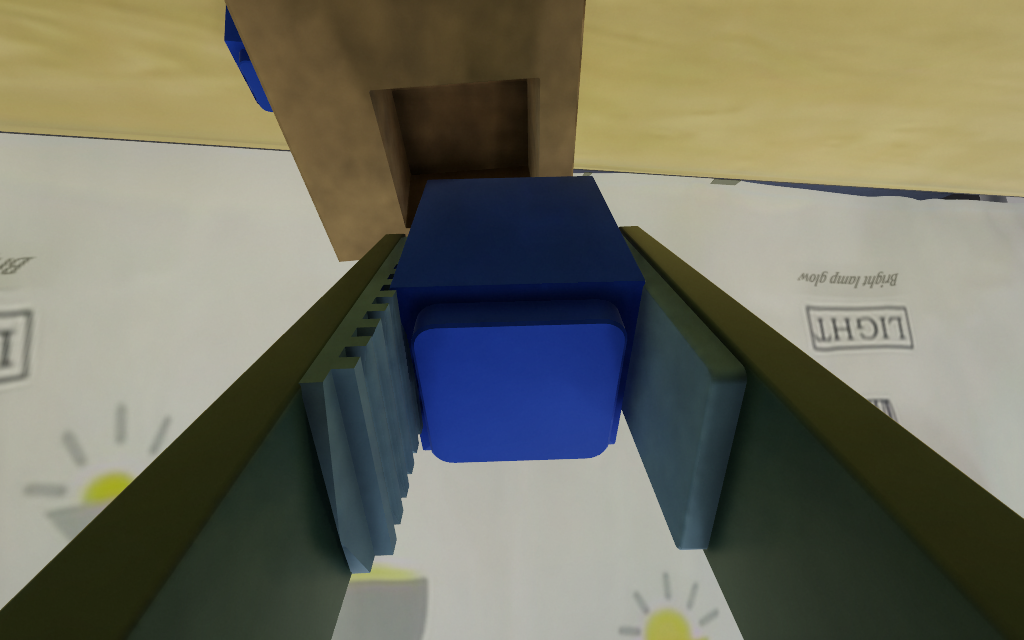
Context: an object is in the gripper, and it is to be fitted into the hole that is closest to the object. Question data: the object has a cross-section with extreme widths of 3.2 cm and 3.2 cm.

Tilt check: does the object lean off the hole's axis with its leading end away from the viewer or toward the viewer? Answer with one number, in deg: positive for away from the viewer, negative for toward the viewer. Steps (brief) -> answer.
If it were straight, the object would be seen about 41° from end-on
It's seen about 28° from end-on
Its back end leans 41 - 28 = 13° toward the viewer, so its leading end points away from the viewer
=> 13
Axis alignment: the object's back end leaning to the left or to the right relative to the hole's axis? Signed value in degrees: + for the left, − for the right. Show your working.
Leading end at x=511, y=251
30 mm back along its center line: x=516, y=340
If it were straight, that would be at x=526, y=368
The difference has a component of 9.1 px to the left
At about 6.05 px/mm, that's 9.1 / 6.05 = 1.5 mm
Its back end leans asin(1.5 / 30) = 3° that way, so its leading end points to the right
=> 3
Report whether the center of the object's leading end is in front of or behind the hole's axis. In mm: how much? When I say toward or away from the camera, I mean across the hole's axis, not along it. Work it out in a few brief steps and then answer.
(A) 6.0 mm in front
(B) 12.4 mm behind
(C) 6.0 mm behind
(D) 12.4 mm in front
Leading end at x=511, y=251, hole at x=464, y=162
Gap along the axis ≈ 26.7 mm
Pushed straight in, it lands at x=502, y=181
Its miss has a component of 22.0 px away from the viewer
Scale that way ≈ 3.65 px/mm
Offset = 22.0 / 3.65 = 6.0 mm
=> C
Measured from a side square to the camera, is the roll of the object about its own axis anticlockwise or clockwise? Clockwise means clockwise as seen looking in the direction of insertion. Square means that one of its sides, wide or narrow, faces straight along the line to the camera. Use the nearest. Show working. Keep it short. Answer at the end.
Across its leading end, its midline runs from x=436, y=253 to x=586, y=249
Square to the camera, that would run from x=436, y=256 to x=586, y=247
So it's rolled about 2° clockwise
=> clockwise
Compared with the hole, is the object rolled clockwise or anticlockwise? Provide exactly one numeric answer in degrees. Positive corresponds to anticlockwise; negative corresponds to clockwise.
-2
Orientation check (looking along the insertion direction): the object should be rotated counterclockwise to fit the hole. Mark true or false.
True
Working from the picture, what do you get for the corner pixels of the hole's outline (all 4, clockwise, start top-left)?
x=368, y=90, x=540, y=77, x=538, y=217, x=405, y=228
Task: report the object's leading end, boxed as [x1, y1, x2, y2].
[426, 175, 593, 314]
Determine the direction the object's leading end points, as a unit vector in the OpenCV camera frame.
[-0.03, -0.59, 0.80]
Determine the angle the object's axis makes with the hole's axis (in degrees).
14
